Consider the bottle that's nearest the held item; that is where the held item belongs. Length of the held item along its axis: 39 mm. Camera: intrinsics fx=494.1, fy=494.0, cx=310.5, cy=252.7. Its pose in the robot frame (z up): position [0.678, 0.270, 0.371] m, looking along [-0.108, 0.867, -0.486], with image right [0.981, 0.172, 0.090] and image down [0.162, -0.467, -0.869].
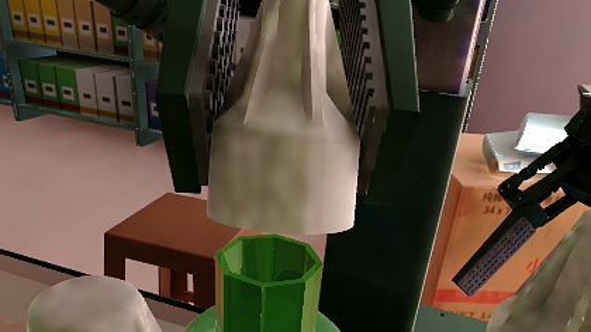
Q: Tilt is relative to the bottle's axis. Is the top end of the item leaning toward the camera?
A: No

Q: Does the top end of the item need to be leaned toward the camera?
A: Yes

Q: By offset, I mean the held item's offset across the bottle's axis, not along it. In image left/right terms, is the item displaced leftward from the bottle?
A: No

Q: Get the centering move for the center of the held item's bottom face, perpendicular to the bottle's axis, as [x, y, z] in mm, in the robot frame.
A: [-2.3, 2.6, 0.0]

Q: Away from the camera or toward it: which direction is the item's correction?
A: Away from the camera.

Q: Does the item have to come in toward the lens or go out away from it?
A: out

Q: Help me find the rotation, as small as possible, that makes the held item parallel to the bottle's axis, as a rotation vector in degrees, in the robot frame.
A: [14, 3, 0]

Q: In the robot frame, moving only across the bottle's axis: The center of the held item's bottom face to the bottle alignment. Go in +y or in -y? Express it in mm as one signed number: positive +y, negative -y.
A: 2.6

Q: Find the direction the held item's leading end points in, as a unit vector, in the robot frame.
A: [0.04, -0.24, -0.97]

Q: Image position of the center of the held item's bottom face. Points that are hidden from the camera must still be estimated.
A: [280, 218]

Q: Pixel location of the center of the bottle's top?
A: [269, 258]

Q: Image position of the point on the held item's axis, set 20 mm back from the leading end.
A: [288, 107]

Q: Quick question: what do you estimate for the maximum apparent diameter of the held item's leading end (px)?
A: 147 px

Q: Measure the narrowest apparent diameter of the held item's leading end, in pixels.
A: 29 px

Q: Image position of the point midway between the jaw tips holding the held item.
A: [286, 143]

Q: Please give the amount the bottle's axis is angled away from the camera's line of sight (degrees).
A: 60.0°

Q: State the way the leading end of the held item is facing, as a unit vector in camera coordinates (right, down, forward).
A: [-0.09, 0.96, 0.26]

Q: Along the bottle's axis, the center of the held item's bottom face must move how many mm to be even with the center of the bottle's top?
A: 10.3 mm

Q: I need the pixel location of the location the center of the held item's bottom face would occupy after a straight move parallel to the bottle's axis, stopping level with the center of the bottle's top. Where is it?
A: [277, 266]

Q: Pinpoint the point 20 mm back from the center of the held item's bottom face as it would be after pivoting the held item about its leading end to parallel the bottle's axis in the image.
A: [287, 110]
